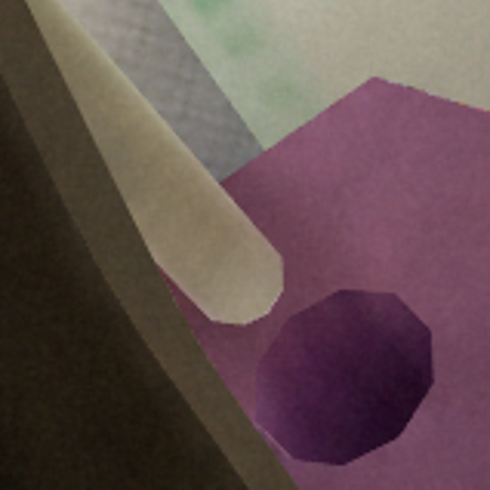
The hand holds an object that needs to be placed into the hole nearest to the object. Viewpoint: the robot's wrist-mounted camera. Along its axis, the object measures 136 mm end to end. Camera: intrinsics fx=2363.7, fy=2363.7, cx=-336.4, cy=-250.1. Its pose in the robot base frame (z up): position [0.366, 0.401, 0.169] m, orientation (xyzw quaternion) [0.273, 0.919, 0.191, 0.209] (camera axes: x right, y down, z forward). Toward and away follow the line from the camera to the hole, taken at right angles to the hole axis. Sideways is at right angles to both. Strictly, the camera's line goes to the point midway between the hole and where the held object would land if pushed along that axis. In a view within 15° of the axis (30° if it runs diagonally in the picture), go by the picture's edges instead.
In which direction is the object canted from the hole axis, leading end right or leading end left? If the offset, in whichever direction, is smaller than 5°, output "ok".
ok

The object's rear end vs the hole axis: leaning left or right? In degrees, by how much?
right, 1.5°

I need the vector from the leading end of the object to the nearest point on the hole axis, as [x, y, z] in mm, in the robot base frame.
[-1.7, 0.5, 1.9]

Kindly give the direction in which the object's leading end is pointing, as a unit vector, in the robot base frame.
[0.12, 0.91, -0.39]

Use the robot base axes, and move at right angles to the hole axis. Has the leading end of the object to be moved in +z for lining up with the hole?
yes

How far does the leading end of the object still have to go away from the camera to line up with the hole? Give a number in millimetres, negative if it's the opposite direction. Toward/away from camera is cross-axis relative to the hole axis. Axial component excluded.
-2.5

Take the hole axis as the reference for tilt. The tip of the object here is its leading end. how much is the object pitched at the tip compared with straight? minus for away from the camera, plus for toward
-10.7°

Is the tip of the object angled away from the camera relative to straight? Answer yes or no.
yes

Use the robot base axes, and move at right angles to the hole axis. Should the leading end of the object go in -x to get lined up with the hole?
yes

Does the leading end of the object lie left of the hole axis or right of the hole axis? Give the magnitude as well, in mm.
left, 0.4 mm

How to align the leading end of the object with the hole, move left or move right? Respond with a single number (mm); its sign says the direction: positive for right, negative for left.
0.4
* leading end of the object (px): [243, 285]
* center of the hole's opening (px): [341, 375]
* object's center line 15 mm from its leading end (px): [125, 154]
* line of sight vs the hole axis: 42.6°
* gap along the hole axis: 7.2 mm
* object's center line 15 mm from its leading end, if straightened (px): [91, 131]
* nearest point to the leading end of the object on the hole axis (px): [273, 305]
